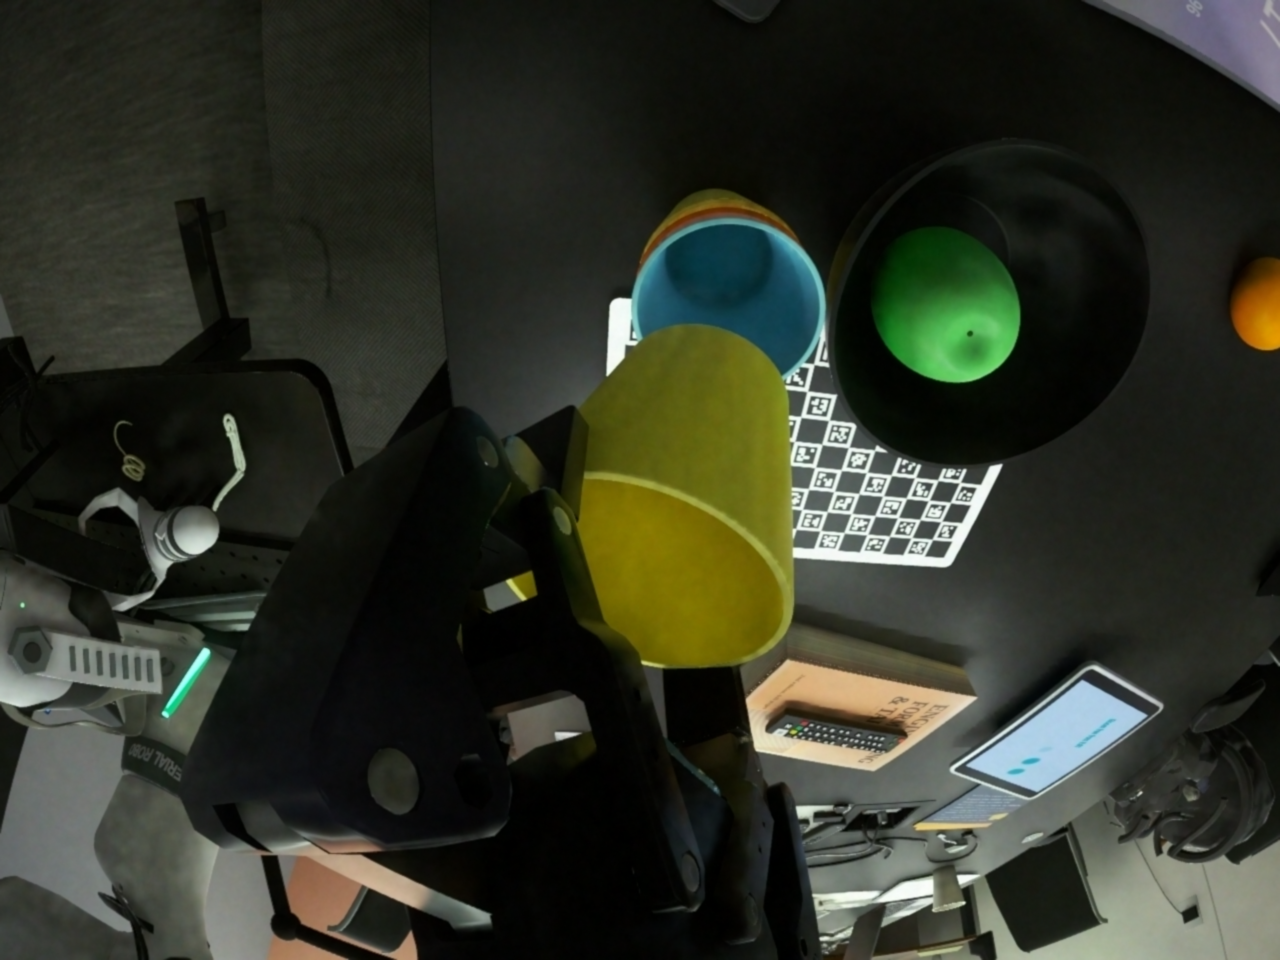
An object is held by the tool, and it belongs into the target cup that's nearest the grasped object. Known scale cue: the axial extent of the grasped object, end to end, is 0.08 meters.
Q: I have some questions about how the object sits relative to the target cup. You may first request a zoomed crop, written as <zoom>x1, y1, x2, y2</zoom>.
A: <zoom>450, 120, 1040, 710</zoom>
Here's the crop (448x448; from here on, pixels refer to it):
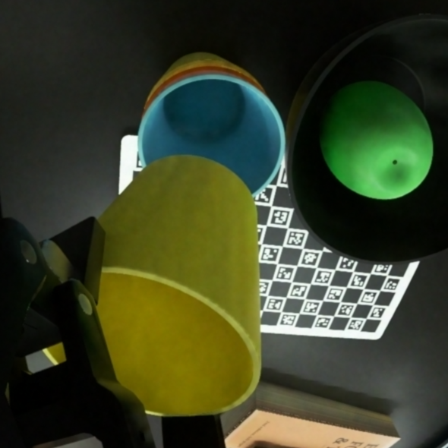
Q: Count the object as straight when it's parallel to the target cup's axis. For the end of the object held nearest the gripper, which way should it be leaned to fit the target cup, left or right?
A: right
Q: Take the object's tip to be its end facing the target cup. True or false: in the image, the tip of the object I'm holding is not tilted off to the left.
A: True
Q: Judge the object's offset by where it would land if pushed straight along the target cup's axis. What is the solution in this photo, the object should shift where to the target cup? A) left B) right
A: B
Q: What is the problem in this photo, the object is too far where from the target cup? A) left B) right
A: A
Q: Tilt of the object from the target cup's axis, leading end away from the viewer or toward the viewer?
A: toward
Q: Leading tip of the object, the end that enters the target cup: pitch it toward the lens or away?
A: Away
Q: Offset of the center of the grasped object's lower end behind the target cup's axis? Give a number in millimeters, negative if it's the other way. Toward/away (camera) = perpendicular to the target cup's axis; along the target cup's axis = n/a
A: +9
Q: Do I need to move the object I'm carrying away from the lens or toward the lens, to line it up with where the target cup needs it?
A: I need to move it toward the lens.
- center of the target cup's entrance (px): (212, 146)
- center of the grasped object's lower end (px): (192, 210)
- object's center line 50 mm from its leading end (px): (163, 290)
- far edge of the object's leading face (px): (199, 259)
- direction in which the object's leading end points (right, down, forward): [0.29, -0.68, 0.68]
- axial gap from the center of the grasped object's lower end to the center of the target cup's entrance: 48 mm
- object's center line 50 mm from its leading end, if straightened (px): (195, 281)
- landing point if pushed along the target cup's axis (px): (189, 165)
